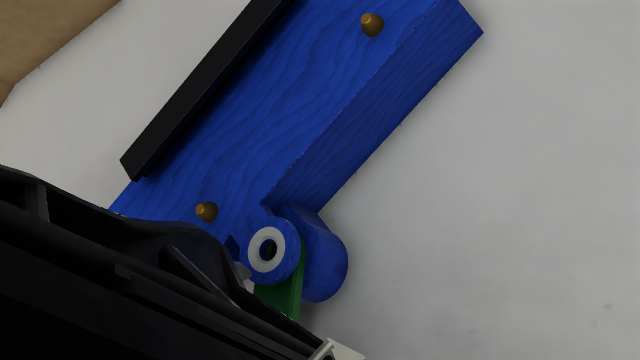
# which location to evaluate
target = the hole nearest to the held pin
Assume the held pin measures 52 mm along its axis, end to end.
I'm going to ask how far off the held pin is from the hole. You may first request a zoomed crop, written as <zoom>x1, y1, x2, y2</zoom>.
<zoom>200, 210, 320, 330</zoom>
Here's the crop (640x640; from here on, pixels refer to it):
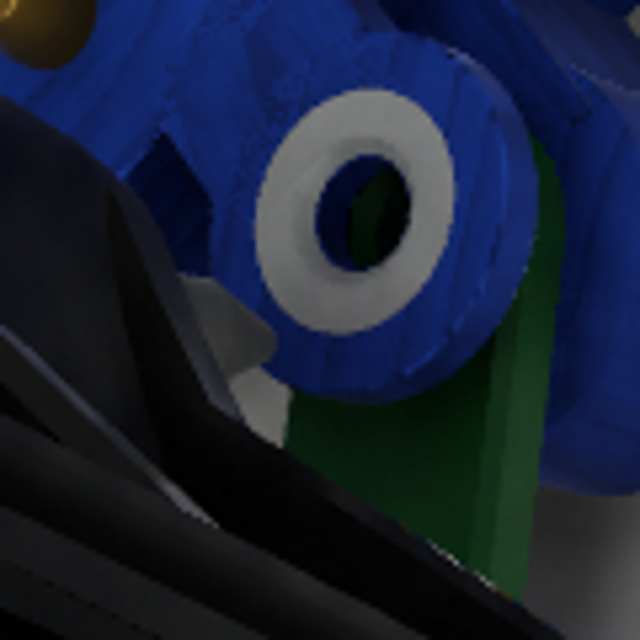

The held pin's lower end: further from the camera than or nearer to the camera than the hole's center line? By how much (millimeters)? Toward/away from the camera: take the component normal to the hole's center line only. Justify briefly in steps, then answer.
Leading end at (262, 343), hole at (352, 210)
Gap along the axis ≈ 7.6 mm
Pushed straight in, it lands at (336, 364)
Its miss has a component of 29.5 px nearer to the camera
Scale that way ≈ 12.14 px/mm
Offset = 29.5 / 12.14 = 2.4 mm
Answer: 2.4 mm nearer

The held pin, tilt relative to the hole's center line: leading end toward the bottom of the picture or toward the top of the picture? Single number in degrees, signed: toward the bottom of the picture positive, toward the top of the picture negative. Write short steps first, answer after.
Leading end at (262, 343)
10 mm back along its center line: (162, 330)
If it were straight, that would be at (158, 315)
The difference has a component of 13.4 px toward the bottom of the picture
At about 16.9 px/mm, that's 13.4 / 16.9 = 0.8 mm
Its back end leans asin(0.8 / 10) = 5° that way, so its leading end points toward the top of the picture
Answer: -5

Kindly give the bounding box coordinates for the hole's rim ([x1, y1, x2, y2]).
[299, 145, 406, 275]

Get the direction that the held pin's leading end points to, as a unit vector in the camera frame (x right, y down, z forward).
[0.51, 0.19, 0.84]

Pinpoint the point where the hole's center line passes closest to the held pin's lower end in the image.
(280, 186)
